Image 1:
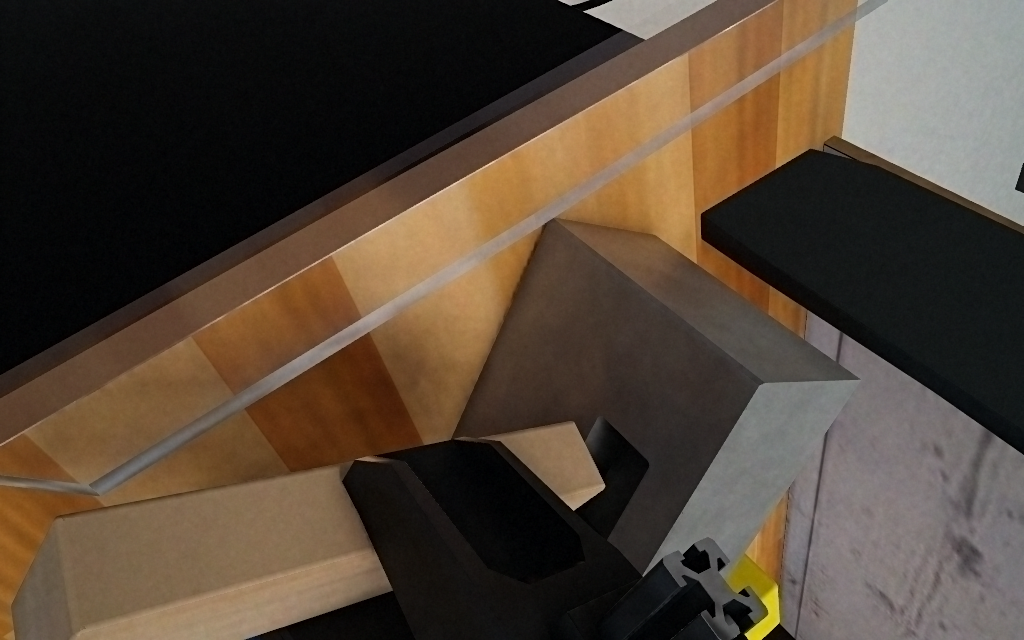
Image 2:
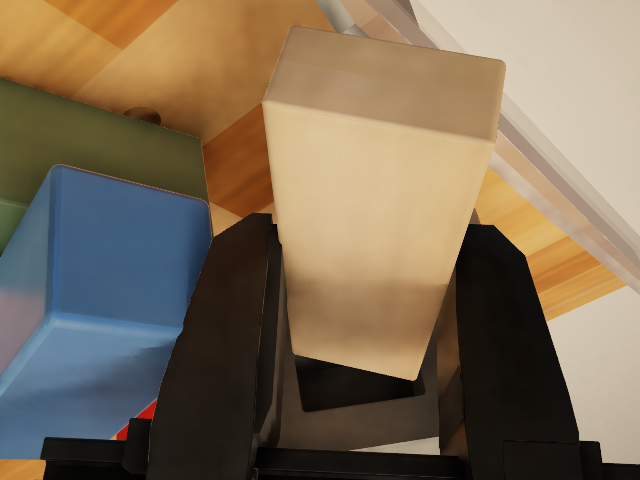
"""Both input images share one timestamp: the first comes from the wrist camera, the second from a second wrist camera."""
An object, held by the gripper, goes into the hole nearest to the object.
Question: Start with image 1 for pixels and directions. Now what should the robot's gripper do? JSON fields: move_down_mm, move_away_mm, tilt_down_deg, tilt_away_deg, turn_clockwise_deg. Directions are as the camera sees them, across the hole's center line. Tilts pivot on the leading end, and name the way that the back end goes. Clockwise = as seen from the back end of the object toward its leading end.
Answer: {"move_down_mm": 3.1, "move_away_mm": -2.5, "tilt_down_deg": -2, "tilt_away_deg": 0, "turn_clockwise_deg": -23}
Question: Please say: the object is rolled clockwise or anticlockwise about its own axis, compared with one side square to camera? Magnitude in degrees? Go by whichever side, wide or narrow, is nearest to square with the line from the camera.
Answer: anticlockwise, 18.3 deg
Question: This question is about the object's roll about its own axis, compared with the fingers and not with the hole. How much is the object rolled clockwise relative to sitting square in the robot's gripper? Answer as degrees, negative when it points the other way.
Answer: 10.7
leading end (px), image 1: (546, 486)
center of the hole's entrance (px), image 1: (592, 495)
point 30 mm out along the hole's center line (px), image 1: (480, 514)
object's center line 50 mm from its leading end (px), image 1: (323, 532)
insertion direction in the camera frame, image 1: [0.74, 0.04, 0.67]
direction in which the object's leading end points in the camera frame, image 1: [0.73, 0.00, 0.68]
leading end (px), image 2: (359, 339)
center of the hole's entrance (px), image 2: (359, 372)
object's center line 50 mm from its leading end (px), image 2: (372, 226)
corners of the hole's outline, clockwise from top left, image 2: (293, 351), (411, 335), (426, 394), (302, 413)
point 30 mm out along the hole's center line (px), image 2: (368, 316)
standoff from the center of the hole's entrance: 10.1 mm
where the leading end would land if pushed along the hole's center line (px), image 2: (356, 357)
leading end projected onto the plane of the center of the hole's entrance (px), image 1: (581, 481)
